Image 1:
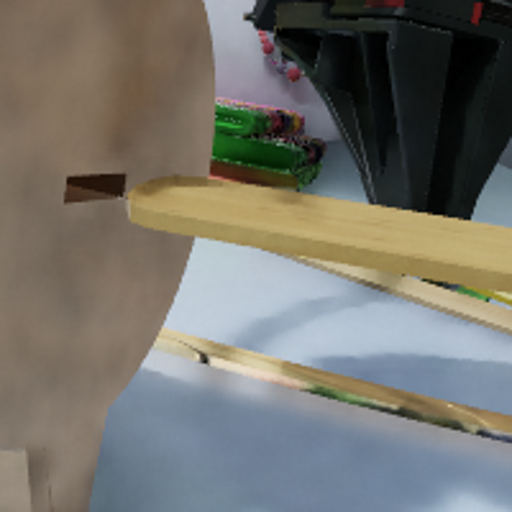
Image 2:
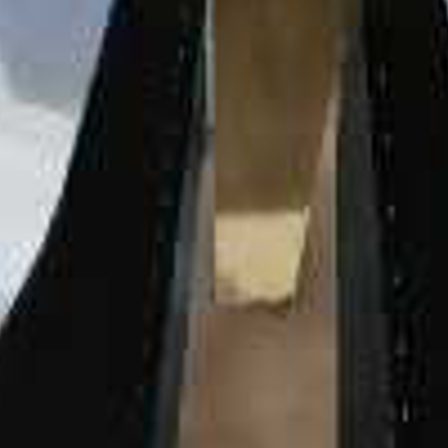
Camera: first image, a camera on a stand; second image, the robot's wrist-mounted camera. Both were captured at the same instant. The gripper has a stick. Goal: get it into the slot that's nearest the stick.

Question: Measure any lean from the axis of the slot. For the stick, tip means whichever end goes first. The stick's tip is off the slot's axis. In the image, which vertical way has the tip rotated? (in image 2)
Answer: Up

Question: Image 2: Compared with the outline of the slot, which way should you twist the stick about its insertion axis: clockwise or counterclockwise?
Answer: Twist it clockwise.

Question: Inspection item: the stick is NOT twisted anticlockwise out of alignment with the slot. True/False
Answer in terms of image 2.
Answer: False

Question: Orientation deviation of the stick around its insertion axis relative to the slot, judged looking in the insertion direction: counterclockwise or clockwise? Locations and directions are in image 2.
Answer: counterclockwise
